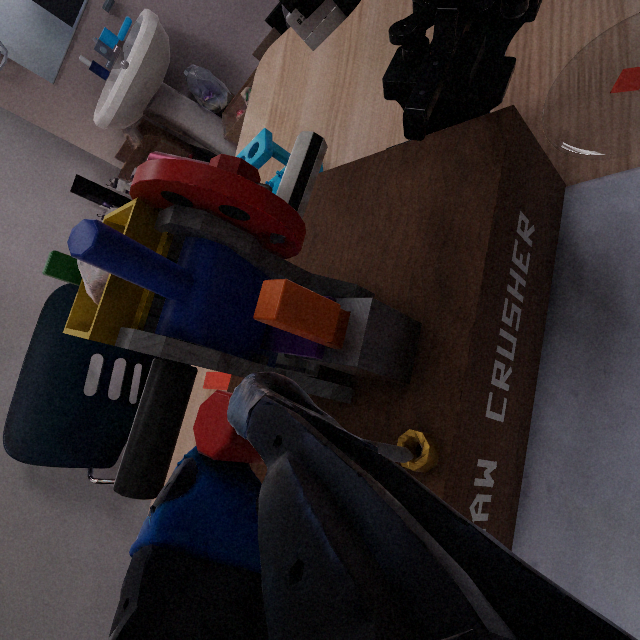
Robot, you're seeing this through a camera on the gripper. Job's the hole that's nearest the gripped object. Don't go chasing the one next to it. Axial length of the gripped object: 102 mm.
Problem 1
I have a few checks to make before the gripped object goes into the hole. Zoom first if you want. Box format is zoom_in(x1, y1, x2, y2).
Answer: zoom_in(360, 390, 460, 490)
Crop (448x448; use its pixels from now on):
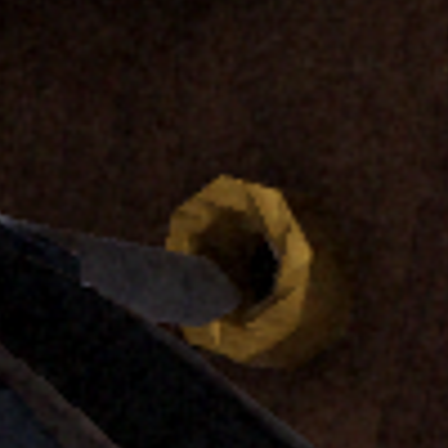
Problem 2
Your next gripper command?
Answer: Tilt the gripped object's back end 7° further from the camera, pivoting on its leading end. Move the gripped object 2.6 mm toward the top of the picture and 1.8 mm further from the camera. Then guide it straight in.
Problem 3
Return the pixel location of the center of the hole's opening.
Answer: (232, 267)
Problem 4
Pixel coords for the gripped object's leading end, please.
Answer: (231, 296)
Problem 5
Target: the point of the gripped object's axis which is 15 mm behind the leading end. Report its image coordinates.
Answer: (152, 283)
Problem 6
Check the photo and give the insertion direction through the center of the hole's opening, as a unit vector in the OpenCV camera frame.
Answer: [0.71, 0.29, 0.64]
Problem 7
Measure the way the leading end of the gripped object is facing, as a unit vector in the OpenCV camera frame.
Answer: [0.61, 0.31, 0.73]
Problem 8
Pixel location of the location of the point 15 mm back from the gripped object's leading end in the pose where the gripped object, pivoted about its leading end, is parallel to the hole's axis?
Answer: (132, 282)
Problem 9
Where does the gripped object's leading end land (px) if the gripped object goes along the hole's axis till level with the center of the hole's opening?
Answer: (247, 299)
